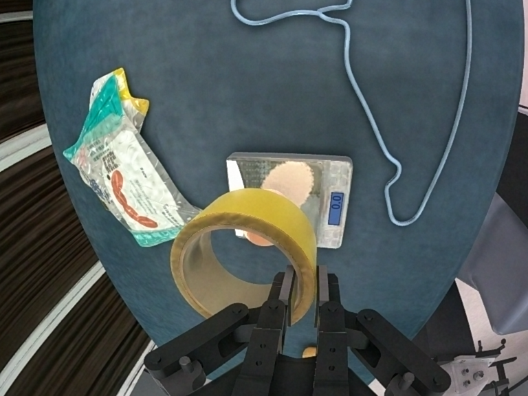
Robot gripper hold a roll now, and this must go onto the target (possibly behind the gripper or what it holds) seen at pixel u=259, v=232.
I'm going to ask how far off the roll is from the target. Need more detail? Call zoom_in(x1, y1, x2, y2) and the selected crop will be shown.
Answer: zoom_in(180, 180, 340, 340)
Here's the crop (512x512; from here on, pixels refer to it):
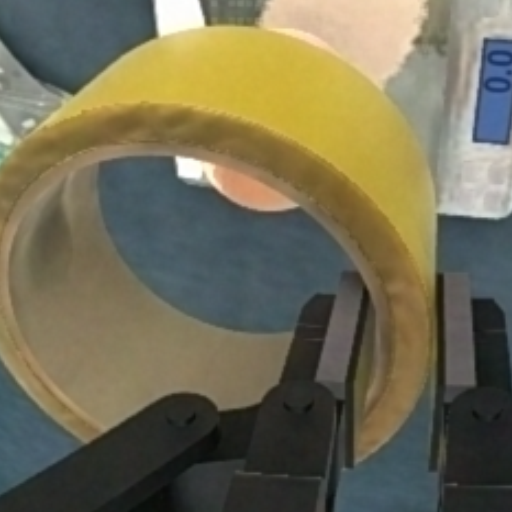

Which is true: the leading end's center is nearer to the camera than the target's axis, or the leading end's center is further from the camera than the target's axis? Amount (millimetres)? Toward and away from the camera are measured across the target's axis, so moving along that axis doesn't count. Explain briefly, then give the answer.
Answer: Leading end at (240, 211), target at (253, 168)
Gap along the axis ≈ 15.0 mm
Pushed straight on, it lands at (256, 176)
Its miss has a component of 6.8 px further from the camera
Scale that way ≈ 2.68 px/mm
Offset = 6.8 / 2.68 = 2.5 mm
So: Further, 2.5 mm

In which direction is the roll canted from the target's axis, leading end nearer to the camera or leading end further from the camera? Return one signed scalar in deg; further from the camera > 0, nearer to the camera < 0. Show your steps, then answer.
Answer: If it were straight, the roll would be seen about 45° from end-on
It's seen about 32° from end-on
Its rear end leans 45 - 32 = 13° nearer to the camera, so its leading end points further from the camera
So: 13

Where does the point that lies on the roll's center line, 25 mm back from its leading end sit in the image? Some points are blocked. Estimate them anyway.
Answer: (216, 262)

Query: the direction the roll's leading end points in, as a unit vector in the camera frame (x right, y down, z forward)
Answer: [0.20, -0.31, 0.93]

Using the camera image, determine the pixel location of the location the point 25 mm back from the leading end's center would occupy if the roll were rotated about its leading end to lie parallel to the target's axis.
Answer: (209, 277)
